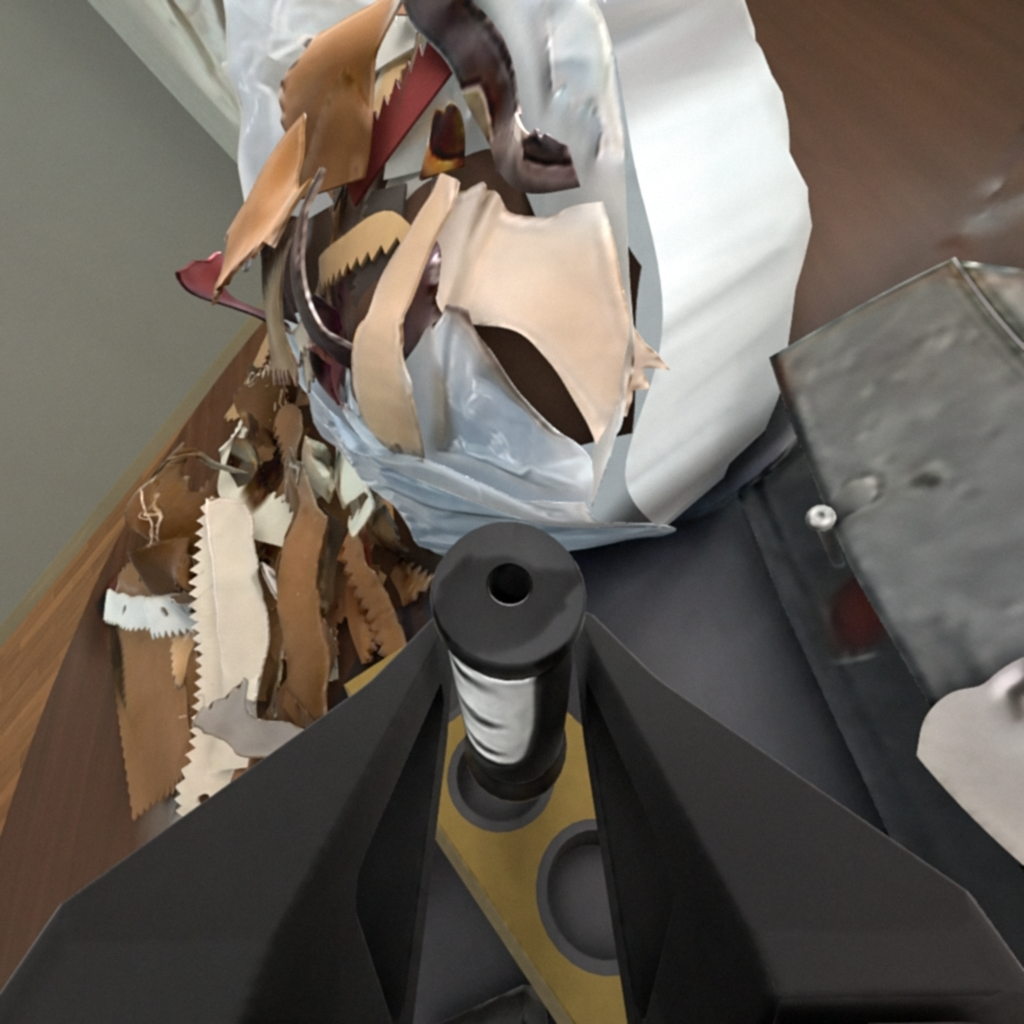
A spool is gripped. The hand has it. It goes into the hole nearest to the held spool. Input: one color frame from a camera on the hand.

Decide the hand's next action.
Swing the spool's tail end 8.1 deg farther from the camera, pivoting on its leading end. Shift the spool 5 mm left and 11 mm farther from the camera. Then slide it straight in.
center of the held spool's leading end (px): (515, 747)
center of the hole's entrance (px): (501, 770)
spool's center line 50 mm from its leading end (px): (513, 670)
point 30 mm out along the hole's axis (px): (498, 728)
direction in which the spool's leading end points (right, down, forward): [0.02, 0.67, 0.74]
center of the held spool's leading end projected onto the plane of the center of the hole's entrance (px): (516, 803)
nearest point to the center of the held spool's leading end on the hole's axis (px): (497, 711)
